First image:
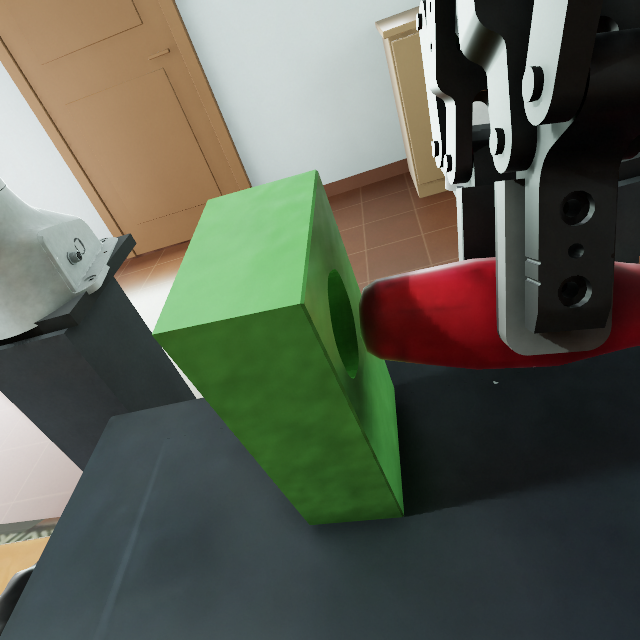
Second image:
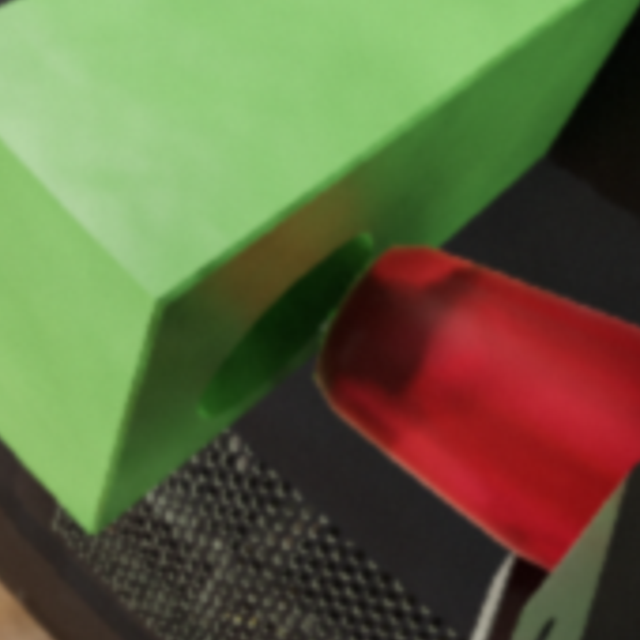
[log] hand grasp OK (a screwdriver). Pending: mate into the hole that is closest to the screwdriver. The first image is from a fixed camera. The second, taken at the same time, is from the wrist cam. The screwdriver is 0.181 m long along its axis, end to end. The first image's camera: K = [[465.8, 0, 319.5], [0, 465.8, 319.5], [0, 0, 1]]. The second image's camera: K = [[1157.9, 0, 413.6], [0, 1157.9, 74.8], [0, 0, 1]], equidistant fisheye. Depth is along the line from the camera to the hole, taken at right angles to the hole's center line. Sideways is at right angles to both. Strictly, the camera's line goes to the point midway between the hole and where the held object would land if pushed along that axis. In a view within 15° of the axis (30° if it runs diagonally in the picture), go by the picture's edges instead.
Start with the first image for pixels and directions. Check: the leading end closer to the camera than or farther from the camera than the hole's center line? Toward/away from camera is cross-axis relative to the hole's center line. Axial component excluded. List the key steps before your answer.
The first image: leading end at [359, 320], hole at [344, 323]
The second image: leading end at [342, 305], hole at [288, 328]
Let g be the gap along the axis, d the offset away from the first image's camera, and s the offset downward in the first image
s ≈ 0.0 mm
In the first image it looks 4.1 mm out along the axis: 0.98 g + 0.2 d = 4.1
In the second image it looks -6.0 mm across the axis (down is positive): -0.97 d - 0.23 s = -6.0
Solving: g = 2.9 mm, d = 6.2 mm
Final answer: Farther

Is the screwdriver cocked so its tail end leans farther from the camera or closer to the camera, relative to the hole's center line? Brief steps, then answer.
If it were straight, the screwdriver would be seen about 80° from end-on
It's seen about 91° from end-on
Its tail end leans 91 - 80 = 11° farther from the camera, so its leading end points closer to the camera
Final answer: Farther

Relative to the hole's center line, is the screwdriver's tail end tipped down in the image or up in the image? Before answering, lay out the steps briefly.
Leading end at [359, 320]
50 mm back along its center line: [553, 309]
If it were straight, that would be at [562, 281]
The difference has a component of 26.8 px down in the image
At about 4.03 px/mm, that's 26.8 / 4.03 = 6.7 mm
Its tail end leans asin(6.7 / 50) = 8° that way, so its leading end points up in the image
Final answer: Down
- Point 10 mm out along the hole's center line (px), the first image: [383, 315]
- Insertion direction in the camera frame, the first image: [-0.95, 0.19, 0.25]
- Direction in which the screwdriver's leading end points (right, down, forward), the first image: [-1.00, 0.06, 0.07]
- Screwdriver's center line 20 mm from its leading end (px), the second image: [498, 396]
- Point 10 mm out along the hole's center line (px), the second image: [353, 389]
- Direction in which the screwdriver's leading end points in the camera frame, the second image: [-0.86, -0.49, 0.13]
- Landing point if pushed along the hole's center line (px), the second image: [323, 288]
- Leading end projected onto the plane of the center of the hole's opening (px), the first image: [349, 322]
